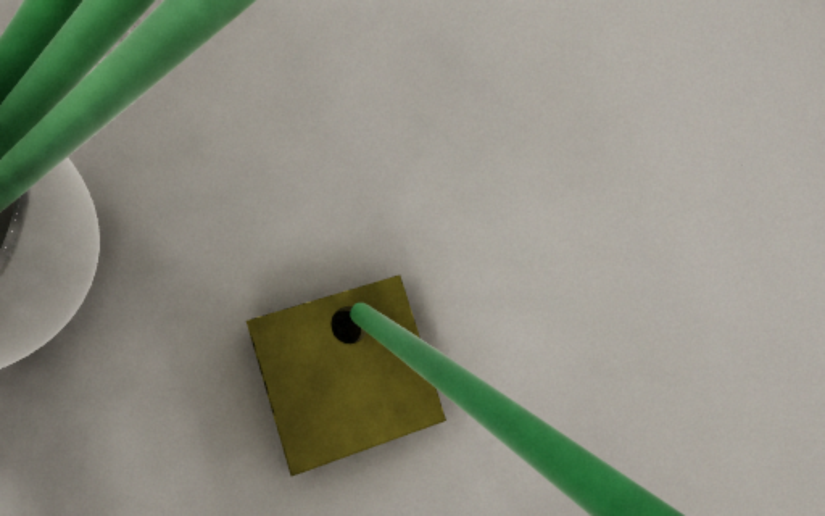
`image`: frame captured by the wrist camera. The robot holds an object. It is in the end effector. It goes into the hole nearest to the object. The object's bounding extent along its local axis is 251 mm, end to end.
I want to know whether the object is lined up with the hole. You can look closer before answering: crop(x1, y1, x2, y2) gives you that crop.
crop(270, 230, 440, 400)
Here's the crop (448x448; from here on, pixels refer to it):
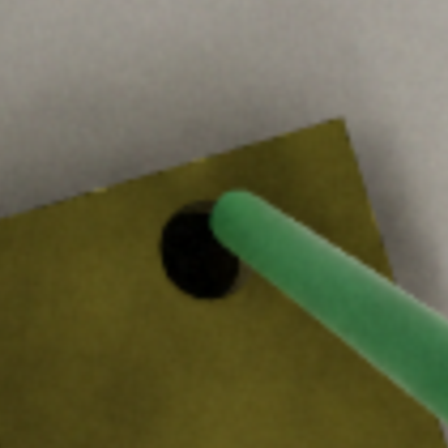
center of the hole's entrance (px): (208, 249)
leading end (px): (238, 219)
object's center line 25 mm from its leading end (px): (291, 259)
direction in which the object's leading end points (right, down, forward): [-0.33, -0.11, 0.94]
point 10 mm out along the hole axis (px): (216, 244)

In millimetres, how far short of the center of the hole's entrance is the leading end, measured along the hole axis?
Hard to tell when looking along the axis: roughly 0 to 10 mm. A side view would settle it.

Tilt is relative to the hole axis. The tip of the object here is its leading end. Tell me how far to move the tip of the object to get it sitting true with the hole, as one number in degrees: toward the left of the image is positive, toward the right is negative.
-8°

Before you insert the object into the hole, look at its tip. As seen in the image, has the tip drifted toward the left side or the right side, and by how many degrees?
The left side, 8 degrees

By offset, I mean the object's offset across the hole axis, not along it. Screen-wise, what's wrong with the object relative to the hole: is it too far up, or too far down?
It's too far up on the screen.

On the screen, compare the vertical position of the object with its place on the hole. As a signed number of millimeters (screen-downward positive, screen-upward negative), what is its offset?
-3.8 mm

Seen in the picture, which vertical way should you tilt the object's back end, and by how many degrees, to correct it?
Up, 15°

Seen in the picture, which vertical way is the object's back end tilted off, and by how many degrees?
Down, 15°
